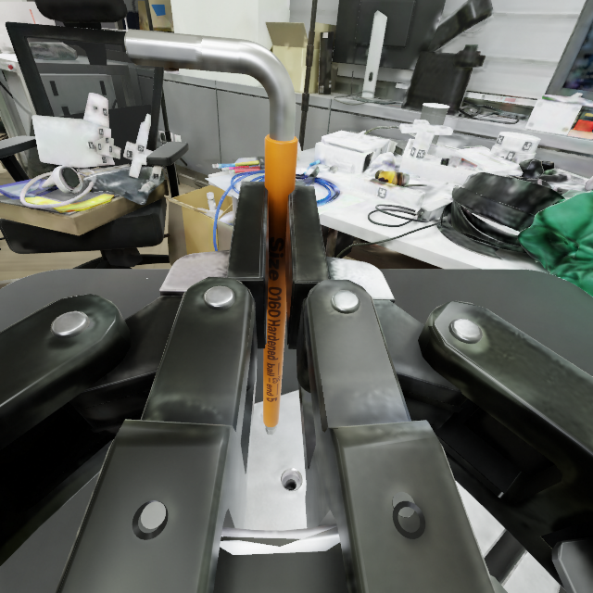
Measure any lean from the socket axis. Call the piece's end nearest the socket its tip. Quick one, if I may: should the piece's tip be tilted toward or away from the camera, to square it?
Toward
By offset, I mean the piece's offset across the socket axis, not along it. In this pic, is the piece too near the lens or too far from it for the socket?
Too far
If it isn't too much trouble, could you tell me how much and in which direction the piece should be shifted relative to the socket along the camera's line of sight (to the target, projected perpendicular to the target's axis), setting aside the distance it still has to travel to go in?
1.3 mm toward the camera
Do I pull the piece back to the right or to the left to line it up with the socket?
right
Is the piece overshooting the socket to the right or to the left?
left
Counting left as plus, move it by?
-13.6 mm
